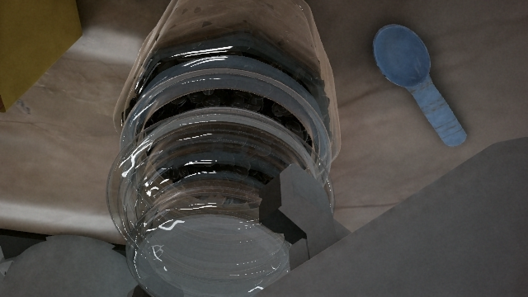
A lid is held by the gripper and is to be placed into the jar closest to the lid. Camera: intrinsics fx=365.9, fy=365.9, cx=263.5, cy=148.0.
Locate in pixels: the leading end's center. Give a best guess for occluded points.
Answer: [225, 184]
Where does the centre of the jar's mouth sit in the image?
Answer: [226, 170]
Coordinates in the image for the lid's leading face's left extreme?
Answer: [135, 175]
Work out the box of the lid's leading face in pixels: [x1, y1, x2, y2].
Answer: [135, 104, 313, 245]
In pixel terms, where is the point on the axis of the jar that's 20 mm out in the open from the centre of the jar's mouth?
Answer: [223, 203]
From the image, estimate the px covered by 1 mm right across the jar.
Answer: 2.2
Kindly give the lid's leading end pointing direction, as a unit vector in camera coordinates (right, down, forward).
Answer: [-0.01, -0.56, 0.83]
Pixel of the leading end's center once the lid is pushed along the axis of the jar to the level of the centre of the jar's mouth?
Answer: [226, 177]
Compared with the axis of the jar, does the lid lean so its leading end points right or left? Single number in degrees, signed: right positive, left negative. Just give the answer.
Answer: +1
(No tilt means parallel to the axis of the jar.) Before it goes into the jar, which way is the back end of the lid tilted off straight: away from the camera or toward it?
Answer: The back end is tilted 5° toward the camera.
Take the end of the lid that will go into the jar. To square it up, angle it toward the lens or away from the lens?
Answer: Toward the lens
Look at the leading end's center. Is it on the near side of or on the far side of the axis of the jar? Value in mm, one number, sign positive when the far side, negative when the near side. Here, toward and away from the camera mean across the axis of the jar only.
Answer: +4
